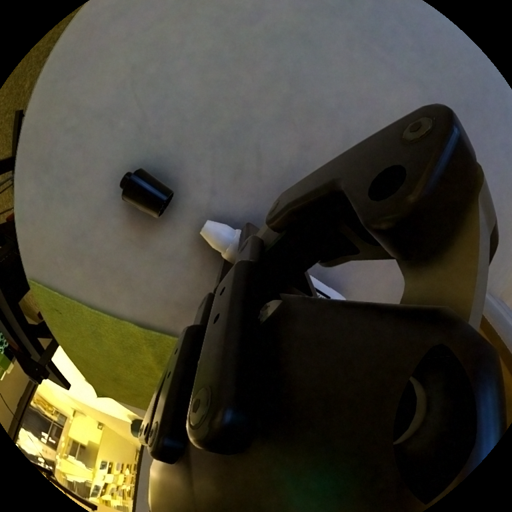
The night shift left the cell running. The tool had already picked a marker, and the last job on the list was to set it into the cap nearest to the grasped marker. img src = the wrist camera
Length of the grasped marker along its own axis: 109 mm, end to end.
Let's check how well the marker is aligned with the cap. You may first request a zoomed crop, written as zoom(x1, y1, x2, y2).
zoom(130, 160, 250, 280)
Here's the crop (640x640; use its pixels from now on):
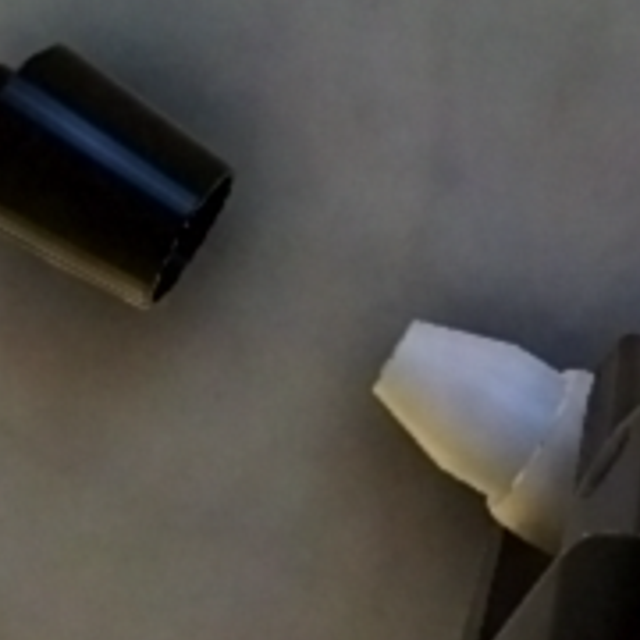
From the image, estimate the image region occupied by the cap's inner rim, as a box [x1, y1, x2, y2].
[152, 175, 232, 303]
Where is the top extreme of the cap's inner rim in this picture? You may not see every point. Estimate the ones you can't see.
(232, 175)
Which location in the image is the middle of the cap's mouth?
(192, 239)
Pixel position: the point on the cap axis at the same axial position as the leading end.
(389, 360)
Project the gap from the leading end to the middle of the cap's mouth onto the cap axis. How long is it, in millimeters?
23.4 mm
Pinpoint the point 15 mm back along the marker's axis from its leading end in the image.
(519, 431)
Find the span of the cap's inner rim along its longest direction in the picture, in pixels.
150 px
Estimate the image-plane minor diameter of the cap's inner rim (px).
22 px
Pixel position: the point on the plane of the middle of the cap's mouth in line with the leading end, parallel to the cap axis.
(196, 233)
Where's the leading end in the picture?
(393, 354)
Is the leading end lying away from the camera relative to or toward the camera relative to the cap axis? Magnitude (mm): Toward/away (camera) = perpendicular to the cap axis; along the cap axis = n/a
Hard to tell from this view: somewhere between 3.0 mm toward and 7.0 mm away. A closer look or another angle would help.
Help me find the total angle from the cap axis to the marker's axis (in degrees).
1 deg
